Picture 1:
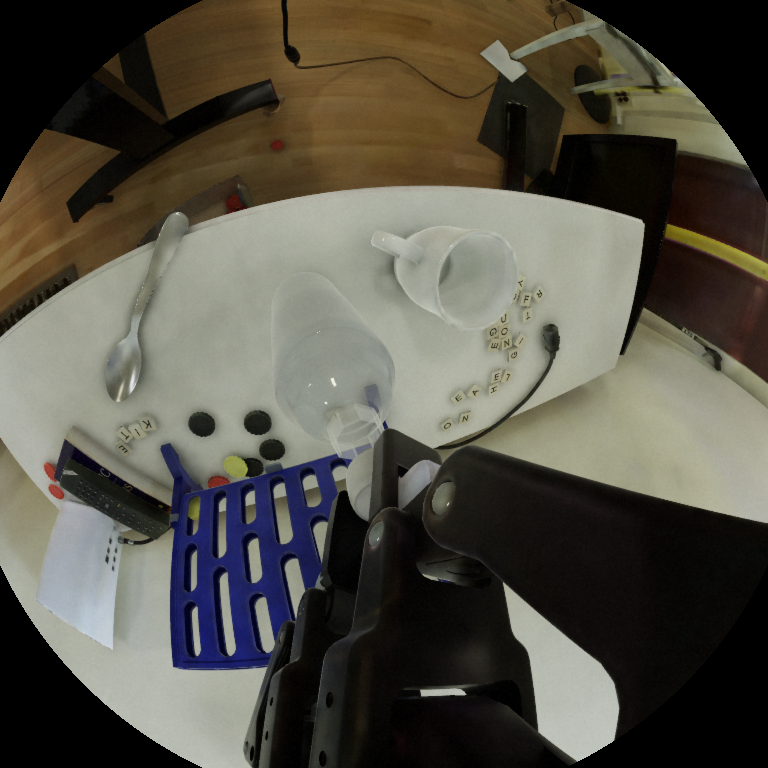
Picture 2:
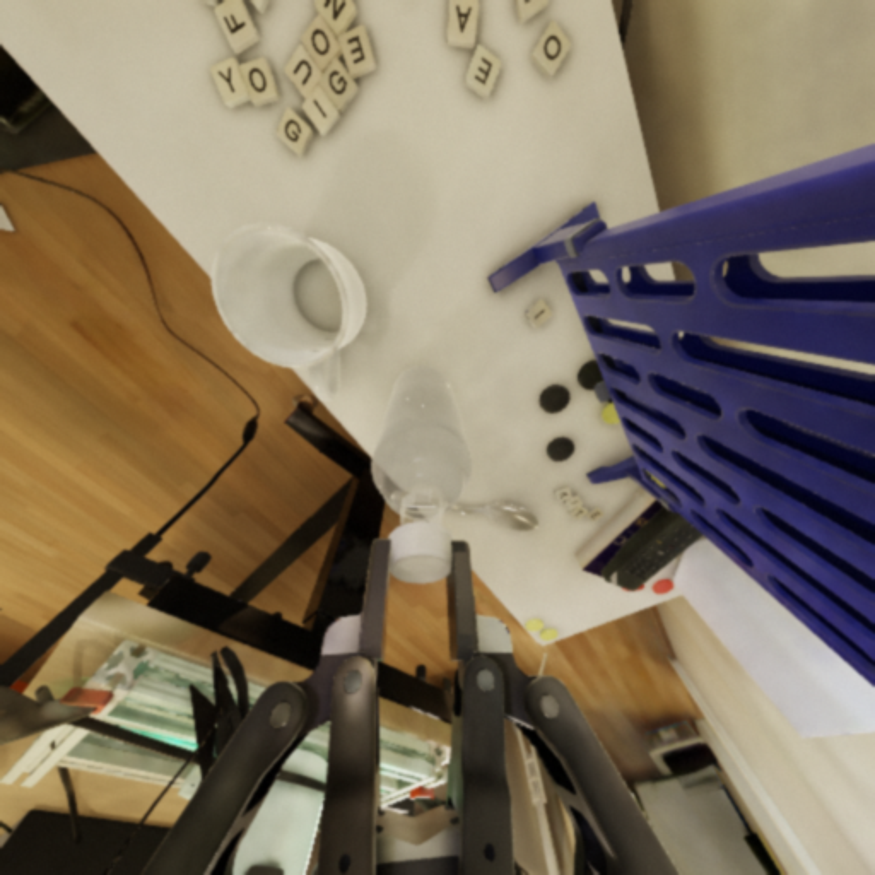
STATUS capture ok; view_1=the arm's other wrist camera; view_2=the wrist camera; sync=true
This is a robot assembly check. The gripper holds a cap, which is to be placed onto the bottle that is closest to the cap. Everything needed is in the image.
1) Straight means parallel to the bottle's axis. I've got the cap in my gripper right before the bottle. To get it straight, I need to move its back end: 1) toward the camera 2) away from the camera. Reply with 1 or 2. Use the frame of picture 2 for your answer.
1

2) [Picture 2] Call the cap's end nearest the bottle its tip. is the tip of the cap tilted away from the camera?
no

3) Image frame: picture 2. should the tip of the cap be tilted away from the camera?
yes

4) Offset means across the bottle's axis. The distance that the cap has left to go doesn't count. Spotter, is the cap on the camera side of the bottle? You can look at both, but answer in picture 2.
Yes

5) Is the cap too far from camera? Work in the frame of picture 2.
No

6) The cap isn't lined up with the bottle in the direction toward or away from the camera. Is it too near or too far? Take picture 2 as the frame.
Too near
